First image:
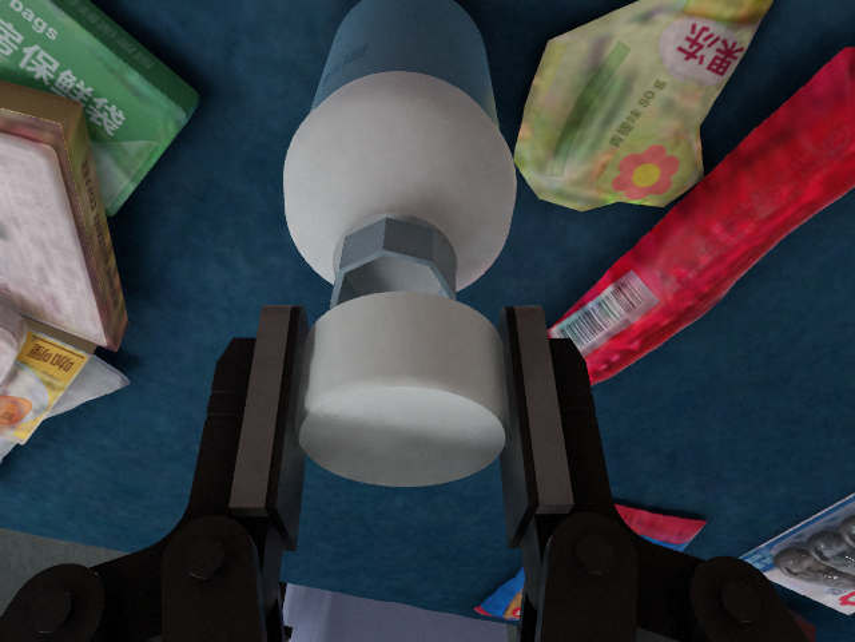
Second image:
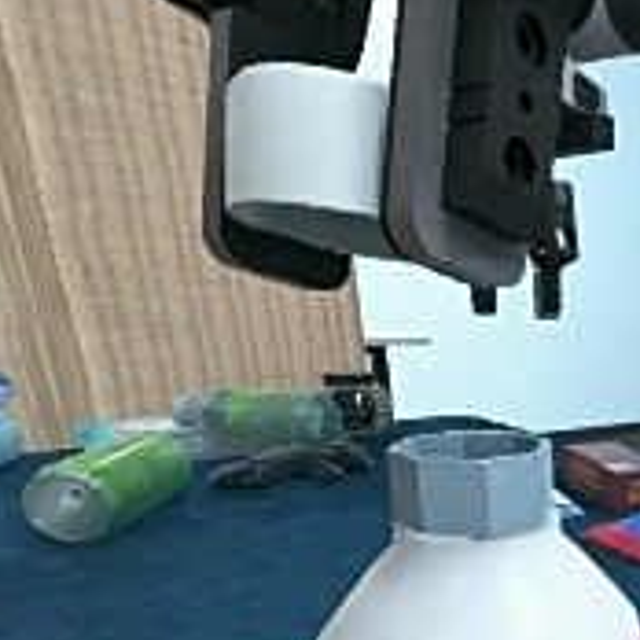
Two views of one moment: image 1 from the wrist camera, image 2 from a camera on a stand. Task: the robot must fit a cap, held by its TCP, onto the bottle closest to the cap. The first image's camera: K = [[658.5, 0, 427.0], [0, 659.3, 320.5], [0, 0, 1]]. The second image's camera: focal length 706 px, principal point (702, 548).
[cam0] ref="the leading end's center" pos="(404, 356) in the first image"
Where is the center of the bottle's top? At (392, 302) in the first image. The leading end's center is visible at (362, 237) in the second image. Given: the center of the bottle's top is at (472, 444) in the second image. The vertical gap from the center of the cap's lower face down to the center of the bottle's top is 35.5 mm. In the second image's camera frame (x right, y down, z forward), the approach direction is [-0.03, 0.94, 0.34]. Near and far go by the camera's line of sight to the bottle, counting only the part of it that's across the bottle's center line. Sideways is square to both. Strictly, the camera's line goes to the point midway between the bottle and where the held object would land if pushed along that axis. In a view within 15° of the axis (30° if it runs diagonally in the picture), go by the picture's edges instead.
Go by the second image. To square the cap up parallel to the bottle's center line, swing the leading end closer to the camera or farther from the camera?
farther
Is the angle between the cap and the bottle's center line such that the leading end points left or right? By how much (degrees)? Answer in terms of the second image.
7.4 degrees left
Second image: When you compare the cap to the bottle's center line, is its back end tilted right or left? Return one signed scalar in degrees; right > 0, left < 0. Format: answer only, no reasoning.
+7.4
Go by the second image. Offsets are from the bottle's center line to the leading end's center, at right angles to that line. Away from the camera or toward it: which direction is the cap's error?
Toward the camera.
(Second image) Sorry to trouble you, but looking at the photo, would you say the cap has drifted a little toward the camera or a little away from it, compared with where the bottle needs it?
toward
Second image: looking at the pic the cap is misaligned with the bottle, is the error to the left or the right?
to the left
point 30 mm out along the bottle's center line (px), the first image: (385, 394)
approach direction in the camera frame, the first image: [0.01, -0.65, 0.76]
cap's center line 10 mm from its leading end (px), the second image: (363, 170)
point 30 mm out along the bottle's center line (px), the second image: (459, 278)
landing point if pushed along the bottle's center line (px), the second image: (388, 456)
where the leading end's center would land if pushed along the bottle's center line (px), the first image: (409, 246)
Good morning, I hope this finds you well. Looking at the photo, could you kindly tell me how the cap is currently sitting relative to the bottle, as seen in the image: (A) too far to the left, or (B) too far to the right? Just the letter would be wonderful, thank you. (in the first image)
B
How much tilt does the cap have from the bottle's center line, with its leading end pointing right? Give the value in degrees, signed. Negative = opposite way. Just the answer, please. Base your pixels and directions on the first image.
-1.3
